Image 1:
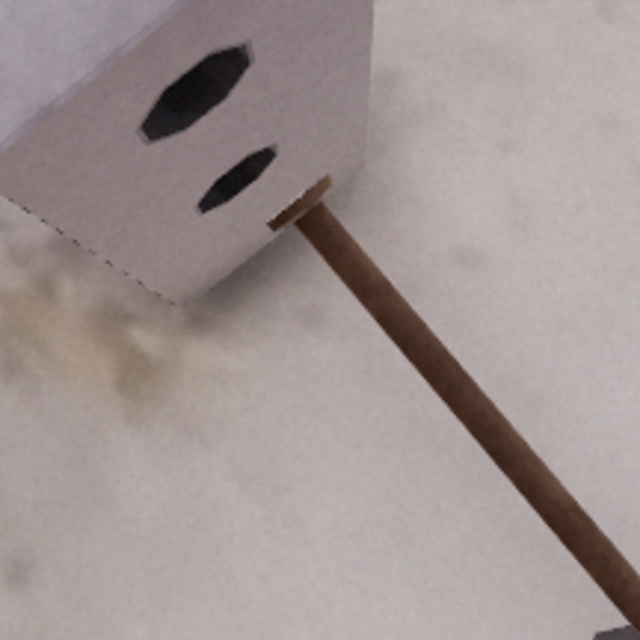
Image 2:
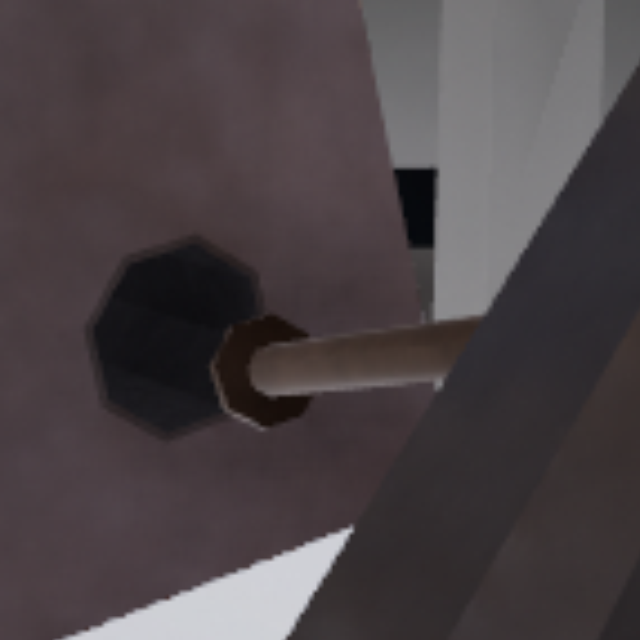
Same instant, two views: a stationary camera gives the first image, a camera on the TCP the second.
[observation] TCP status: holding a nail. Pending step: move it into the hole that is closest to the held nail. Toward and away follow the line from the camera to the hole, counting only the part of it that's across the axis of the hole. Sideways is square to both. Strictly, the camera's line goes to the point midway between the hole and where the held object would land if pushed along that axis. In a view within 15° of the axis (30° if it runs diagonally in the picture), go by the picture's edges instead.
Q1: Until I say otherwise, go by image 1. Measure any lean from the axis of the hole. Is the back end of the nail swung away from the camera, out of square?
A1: Yes
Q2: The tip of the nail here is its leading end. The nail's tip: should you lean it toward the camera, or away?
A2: away
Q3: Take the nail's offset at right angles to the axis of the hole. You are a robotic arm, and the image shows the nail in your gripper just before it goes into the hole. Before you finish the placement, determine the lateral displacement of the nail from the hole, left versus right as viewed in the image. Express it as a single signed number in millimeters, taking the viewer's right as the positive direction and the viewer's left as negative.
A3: +0.6 mm
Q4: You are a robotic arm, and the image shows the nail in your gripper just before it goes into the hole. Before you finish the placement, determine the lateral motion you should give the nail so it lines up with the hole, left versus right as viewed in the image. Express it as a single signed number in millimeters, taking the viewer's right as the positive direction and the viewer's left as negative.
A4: -0.6 mm
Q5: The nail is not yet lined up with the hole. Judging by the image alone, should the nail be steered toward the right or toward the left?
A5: Toward the left
